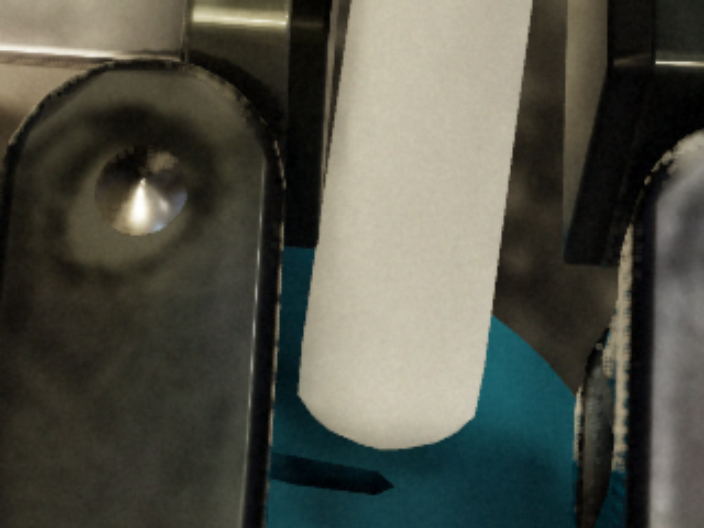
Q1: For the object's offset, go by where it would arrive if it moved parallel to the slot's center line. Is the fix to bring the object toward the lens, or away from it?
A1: Toward the lens, 3.9 mm.
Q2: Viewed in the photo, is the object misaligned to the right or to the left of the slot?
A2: Right
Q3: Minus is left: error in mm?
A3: 5.2 mm
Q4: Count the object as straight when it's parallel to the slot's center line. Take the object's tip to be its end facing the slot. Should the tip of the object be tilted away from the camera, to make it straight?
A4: No
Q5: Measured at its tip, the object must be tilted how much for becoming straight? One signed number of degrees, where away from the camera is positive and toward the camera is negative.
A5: -14°
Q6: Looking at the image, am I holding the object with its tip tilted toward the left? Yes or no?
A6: No
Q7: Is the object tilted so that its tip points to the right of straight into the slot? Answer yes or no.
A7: yes
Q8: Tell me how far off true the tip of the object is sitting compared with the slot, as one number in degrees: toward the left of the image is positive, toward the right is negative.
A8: -6°
